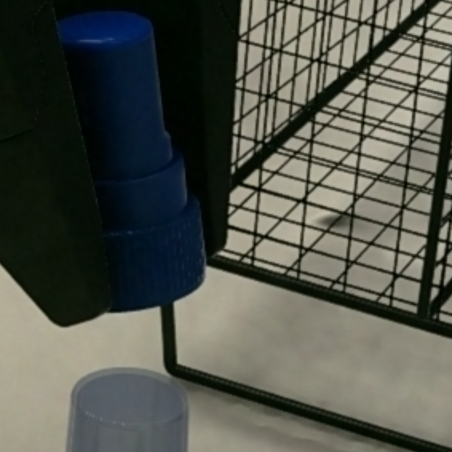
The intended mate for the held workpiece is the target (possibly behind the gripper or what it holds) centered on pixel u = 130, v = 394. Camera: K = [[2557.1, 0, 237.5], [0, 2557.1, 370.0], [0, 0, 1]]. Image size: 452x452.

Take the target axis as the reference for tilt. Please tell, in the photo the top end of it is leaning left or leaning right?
left
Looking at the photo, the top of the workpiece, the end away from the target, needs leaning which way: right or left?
right
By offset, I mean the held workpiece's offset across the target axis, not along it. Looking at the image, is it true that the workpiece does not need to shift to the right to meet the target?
No
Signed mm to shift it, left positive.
-2.5 mm
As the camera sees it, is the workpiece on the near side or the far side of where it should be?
the far side
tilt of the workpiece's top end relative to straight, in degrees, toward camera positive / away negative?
-6°
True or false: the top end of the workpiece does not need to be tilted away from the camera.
True
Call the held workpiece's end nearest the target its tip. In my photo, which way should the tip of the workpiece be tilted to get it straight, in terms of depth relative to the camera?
Away from the camera
